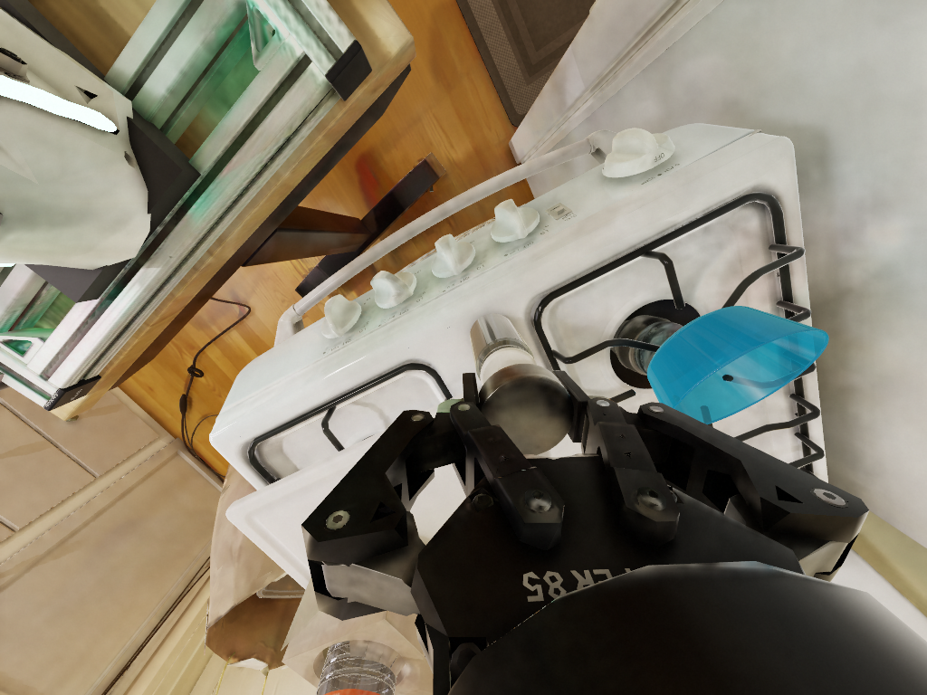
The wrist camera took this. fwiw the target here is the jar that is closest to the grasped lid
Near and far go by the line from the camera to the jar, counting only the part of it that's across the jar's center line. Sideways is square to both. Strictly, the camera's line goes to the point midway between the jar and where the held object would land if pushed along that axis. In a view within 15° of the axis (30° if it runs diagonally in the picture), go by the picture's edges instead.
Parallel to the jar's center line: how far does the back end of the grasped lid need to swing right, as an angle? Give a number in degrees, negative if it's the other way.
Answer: 0

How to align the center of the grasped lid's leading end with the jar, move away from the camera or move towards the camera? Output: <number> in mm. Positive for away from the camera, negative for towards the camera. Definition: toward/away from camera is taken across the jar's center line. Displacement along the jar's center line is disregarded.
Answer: 12

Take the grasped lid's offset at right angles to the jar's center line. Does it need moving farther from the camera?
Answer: Yes.

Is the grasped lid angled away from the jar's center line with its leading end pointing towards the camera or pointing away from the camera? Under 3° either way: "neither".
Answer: neither
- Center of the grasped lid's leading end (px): (520, 403)
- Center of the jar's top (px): (510, 378)
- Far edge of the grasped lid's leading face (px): (534, 436)
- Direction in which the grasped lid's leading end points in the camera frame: [-0.05, -0.35, 0.94]
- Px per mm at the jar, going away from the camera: 1.3
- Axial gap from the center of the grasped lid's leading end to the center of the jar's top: 50 mm
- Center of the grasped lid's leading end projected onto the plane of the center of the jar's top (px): (503, 363)
